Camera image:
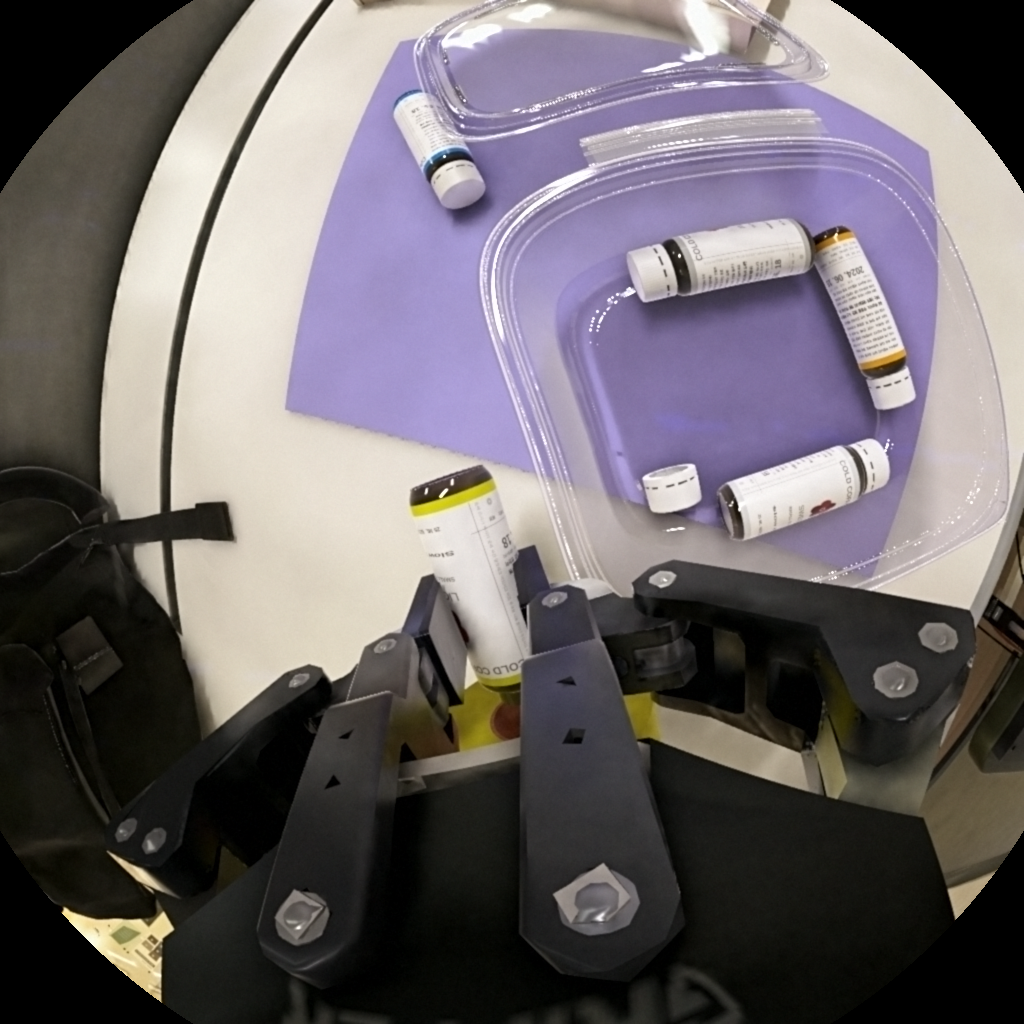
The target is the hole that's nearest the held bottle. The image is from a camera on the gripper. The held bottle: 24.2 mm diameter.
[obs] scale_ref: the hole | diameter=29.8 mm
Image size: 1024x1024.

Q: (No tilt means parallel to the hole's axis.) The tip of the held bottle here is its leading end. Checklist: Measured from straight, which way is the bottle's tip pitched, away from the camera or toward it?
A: The tip is pitched 2° away from the camera.
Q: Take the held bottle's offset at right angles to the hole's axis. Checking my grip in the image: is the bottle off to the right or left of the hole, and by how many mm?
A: Left, 1.8 mm
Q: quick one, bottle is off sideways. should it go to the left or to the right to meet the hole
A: to the right
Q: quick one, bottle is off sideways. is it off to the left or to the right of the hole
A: to the left
